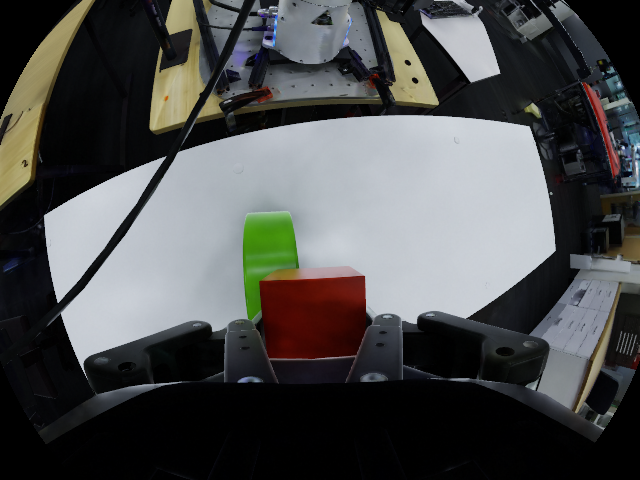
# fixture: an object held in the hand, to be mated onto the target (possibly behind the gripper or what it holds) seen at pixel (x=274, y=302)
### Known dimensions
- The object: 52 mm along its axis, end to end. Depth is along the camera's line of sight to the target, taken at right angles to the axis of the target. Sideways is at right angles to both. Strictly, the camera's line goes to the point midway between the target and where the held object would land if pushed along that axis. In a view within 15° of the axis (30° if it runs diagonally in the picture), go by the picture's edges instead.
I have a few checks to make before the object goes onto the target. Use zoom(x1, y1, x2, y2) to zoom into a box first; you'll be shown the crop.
zoom(230, 210, 460, 440)
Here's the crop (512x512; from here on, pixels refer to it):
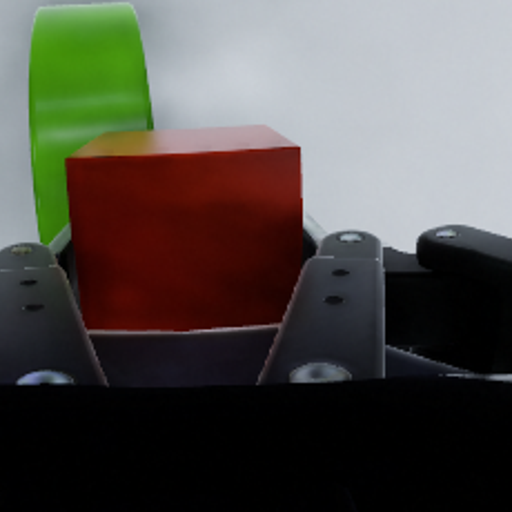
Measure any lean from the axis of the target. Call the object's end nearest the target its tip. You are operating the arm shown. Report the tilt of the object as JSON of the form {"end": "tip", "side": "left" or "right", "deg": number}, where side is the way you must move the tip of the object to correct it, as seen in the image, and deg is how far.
{"end": "tip", "side": "left", "deg": 10}
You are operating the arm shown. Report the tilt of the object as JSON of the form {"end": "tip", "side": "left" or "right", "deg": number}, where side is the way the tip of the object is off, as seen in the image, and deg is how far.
{"end": "tip", "side": "right", "deg": 10}
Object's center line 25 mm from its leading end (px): [188, 231]
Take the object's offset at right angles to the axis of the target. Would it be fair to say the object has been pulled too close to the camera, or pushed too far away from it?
pushed
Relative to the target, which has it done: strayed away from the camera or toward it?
away
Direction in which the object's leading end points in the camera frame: [-0.02, 0.02, 1.00]
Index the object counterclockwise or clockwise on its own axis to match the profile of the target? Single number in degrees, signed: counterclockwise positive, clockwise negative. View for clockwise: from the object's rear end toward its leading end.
1
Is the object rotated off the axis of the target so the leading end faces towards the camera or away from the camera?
Away
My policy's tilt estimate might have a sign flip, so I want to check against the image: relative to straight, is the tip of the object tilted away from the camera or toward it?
The tip is tilted away from the camera.
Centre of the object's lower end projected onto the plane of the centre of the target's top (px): [184, 203]
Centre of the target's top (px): [98, 205]
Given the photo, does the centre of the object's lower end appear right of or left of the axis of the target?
Right
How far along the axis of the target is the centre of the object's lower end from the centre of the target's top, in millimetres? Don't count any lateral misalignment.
Hard to tell when looking along the axis: about 0 to 16 mm. A look from the side would help.
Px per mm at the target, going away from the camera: 3.1
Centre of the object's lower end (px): [188, 208]
